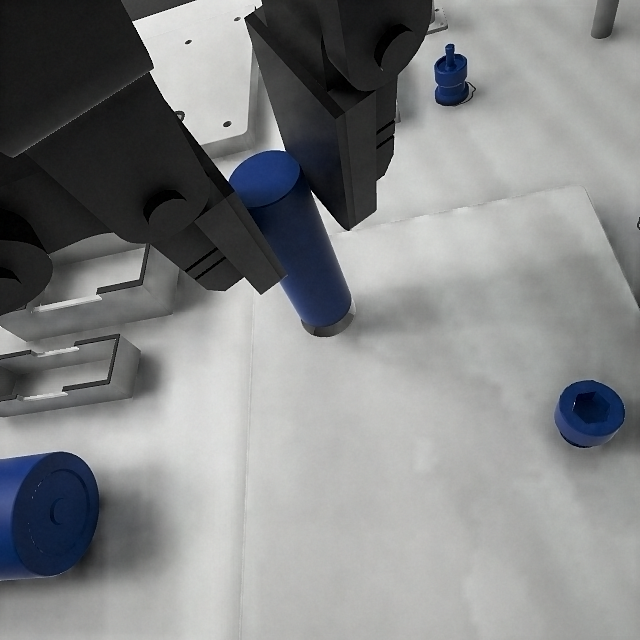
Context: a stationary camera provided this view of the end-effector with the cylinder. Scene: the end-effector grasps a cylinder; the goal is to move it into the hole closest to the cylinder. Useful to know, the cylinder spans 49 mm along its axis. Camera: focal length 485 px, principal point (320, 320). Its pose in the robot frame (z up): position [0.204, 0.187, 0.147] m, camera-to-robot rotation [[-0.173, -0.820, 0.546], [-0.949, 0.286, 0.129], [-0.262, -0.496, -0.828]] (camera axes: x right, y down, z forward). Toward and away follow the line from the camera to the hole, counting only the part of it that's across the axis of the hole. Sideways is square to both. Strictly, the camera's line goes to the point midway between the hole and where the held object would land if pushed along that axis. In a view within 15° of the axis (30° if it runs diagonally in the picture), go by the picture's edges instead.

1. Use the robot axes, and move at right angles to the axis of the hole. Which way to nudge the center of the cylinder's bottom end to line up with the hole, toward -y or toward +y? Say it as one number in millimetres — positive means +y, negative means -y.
0.9
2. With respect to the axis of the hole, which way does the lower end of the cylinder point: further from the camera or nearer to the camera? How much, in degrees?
Further, 1 degree
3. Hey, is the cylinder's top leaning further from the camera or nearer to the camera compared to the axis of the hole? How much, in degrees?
Nearer, 1 degree
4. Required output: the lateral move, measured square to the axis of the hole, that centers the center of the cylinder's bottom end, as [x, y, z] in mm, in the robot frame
[3.1, 0.9, 0.0]
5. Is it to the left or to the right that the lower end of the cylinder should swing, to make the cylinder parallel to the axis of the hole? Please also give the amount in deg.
0 degrees
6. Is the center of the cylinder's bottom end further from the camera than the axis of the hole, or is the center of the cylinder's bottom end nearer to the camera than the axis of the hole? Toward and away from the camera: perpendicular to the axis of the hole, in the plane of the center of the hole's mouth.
Nearer
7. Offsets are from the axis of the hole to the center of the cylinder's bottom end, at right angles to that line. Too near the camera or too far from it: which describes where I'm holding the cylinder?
Too near the camera.
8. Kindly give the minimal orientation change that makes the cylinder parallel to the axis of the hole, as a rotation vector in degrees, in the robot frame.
[0, 1, 0]
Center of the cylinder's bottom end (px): (324, 303)
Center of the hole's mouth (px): (327, 312)
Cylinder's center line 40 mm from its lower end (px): (277, 208)
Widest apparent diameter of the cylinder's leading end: 56 px
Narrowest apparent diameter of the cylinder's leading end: 46 px
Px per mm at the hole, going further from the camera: 2.7
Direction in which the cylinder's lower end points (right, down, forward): [0.26, 0.49, 0.83]
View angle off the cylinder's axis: 35 degrees
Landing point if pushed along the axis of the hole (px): (332, 320)
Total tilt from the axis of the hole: 1 degree
